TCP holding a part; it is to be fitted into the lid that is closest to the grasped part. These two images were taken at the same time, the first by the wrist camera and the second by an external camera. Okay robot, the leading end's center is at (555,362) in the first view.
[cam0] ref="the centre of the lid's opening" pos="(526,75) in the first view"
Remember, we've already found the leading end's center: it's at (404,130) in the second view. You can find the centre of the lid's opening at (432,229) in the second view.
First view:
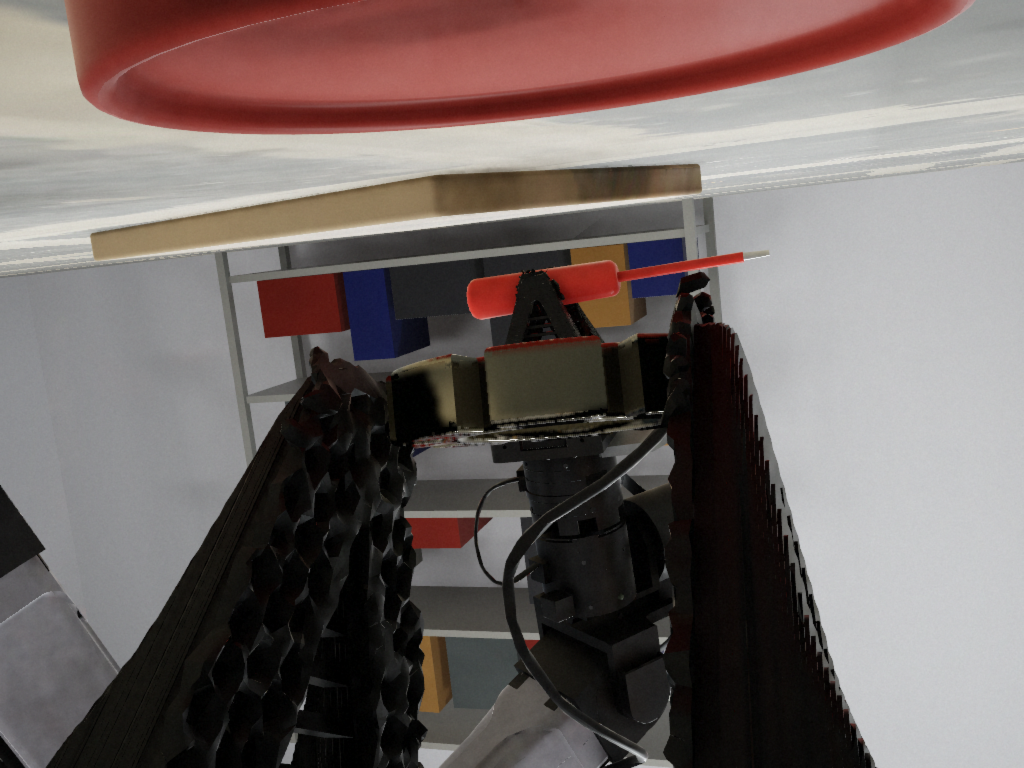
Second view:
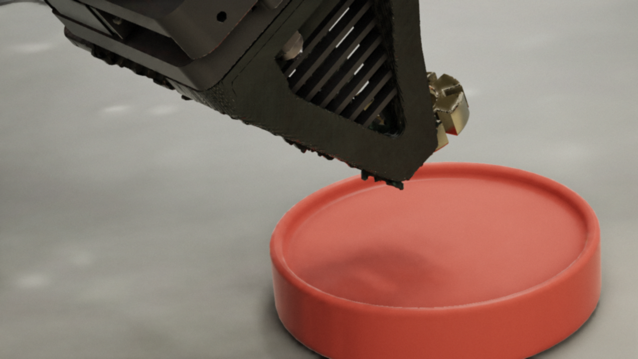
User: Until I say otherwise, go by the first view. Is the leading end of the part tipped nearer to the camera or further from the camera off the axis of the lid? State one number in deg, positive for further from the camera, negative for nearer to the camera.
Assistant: 15
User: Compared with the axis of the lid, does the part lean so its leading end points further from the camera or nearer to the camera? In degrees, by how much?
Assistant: Further, 15°
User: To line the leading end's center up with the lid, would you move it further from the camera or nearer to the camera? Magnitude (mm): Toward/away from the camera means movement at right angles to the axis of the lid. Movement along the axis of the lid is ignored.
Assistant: Further, 6.5 mm
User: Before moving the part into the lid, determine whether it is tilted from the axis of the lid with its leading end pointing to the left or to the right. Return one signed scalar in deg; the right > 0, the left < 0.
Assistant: 0
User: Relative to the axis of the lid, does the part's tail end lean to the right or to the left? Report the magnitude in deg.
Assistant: 0°
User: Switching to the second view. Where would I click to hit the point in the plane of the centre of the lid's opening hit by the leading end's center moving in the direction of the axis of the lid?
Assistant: (411,234)
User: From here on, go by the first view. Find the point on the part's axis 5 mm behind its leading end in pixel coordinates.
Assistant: (560,408)
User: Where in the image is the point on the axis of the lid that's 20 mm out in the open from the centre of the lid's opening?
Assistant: (545,256)
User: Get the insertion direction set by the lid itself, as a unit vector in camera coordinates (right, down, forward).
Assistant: [-0.11, -0.98, -0.15]
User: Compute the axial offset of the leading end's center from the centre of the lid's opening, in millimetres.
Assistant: 31.4 mm
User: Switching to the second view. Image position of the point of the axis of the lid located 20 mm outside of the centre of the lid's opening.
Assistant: (428,164)
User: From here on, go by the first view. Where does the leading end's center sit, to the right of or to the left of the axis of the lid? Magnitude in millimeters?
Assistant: Left, 0.1 mm
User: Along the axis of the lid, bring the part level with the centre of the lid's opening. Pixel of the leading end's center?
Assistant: (525,65)
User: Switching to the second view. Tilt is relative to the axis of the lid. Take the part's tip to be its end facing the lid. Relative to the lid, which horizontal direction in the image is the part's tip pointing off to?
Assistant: Right
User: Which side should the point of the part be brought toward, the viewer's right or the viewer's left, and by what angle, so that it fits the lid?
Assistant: The viewer's left, 14°
